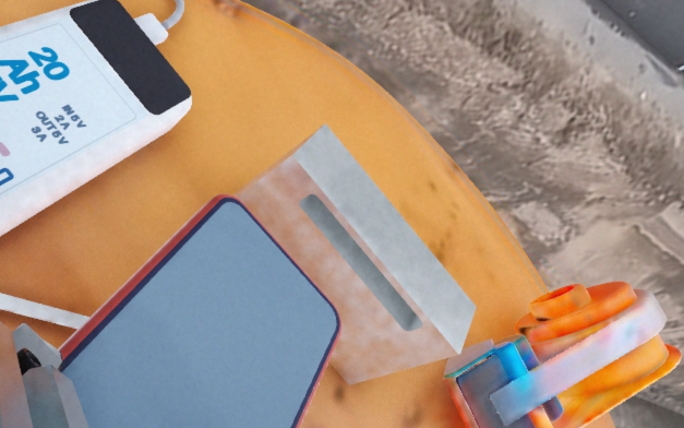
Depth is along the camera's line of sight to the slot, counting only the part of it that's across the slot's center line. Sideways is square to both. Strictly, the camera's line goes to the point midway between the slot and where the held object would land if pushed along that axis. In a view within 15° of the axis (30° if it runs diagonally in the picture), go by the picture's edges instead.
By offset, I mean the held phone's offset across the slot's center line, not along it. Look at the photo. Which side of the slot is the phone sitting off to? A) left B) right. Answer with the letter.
A
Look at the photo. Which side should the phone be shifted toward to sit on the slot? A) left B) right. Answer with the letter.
B
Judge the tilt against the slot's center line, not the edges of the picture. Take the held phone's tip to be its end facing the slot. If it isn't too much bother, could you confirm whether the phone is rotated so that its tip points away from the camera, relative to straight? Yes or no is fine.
Yes
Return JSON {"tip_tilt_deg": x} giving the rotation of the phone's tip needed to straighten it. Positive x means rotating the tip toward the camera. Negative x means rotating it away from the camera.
{"tip_tilt_deg": 5.6}
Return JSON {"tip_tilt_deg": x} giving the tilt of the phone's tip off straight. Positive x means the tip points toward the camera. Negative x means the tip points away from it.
{"tip_tilt_deg": -5.6}
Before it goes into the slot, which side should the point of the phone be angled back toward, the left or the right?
It should be angled back toward the right.
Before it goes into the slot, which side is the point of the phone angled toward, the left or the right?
It's angled toward the left.
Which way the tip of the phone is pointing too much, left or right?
It points too much to the left.
